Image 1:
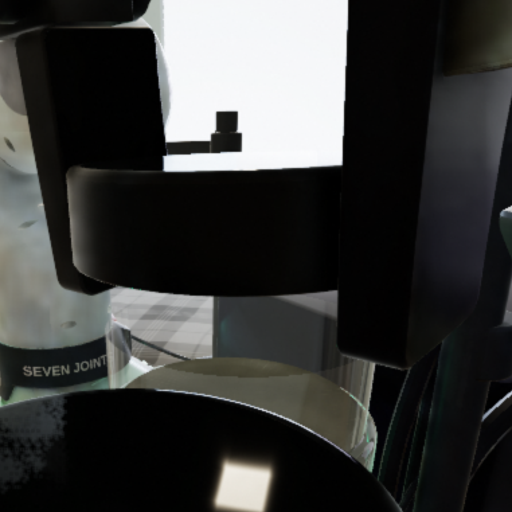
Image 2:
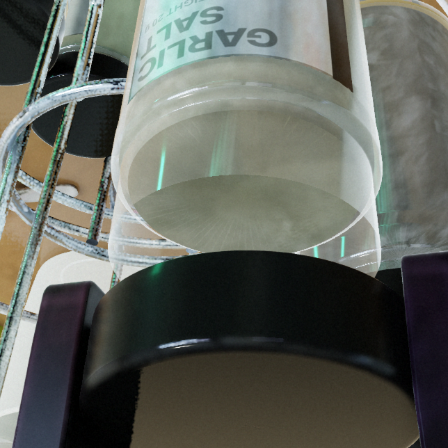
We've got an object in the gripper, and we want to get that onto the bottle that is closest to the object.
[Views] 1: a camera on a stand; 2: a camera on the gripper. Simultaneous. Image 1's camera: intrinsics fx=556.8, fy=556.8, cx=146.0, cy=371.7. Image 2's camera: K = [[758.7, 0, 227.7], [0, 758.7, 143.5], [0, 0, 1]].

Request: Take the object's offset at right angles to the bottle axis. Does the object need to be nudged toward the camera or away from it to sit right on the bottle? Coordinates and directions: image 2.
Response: Toward it

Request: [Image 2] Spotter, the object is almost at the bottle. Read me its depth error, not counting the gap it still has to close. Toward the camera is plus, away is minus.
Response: -2.0 mm

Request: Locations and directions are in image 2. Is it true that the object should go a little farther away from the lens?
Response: No

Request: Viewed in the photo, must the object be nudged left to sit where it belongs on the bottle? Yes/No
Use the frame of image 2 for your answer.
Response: Yes

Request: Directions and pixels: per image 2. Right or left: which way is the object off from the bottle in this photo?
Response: It's off to the right.
